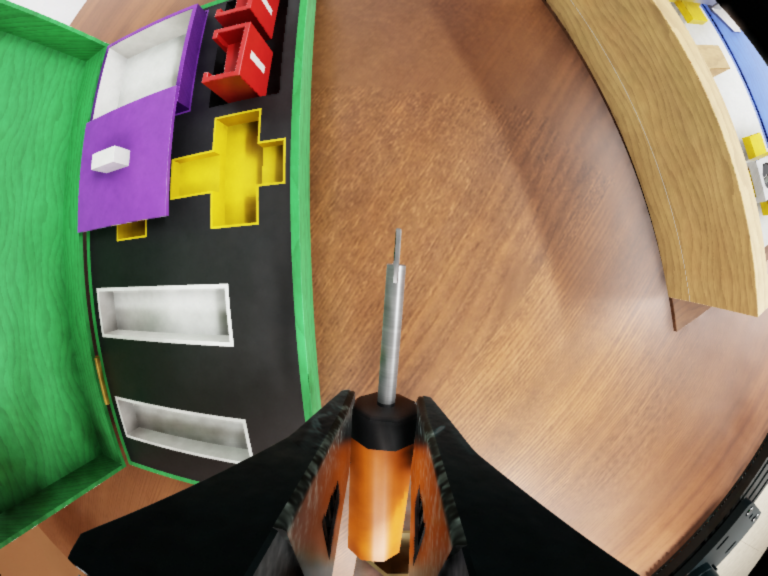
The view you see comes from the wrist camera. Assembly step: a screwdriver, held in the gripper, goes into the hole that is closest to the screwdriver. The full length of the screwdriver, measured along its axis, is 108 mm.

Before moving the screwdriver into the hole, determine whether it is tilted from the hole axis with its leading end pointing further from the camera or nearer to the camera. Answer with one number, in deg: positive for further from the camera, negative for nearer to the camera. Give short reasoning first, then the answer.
Leading end at [374, 544]
50 mm back along its center line: [383, 434]
If it were straight, that would be at [366, 434]
The difference has a component of 1.0 px further from the camera
At about 1.73 px/mm, that's 1.0 / 1.73 = 0.6 mm
Its rear end leans asin(0.6 / 50) = 1° that way, so its leading end points nearer to the camera
So: -1
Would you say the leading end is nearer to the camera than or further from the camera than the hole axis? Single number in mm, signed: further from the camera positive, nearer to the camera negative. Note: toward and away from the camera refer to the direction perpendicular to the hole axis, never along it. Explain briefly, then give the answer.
Leading end at [374, 544], hole at [400, 552]
Gap along the axis ≈ 7.6 mm
Pushed straight in, it lands at [375, 556]
Its miss has a component of 3.4 px nearer to the camera
Scale that way ≈ 1.89 px/mm
Offset = 3.4 / 1.89 = 1.8 mm
So: -1.8
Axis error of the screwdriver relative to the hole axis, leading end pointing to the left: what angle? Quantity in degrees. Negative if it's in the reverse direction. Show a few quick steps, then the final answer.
Leading end at [374, 544]
50 mm back along its center line: [383, 434]
If it were straight, that would be at [366, 434]
The difference has a component of 17.1 px to the right
At about 3.45 px/mm, that's 17.1 / 3.45 = 5.0 mm
Its rear end leans asin(5.0 / 50) = 6° that way, so its leading end points to the left
So: +6
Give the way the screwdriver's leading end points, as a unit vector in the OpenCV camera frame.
[-0.07, 0.99, 0.09]
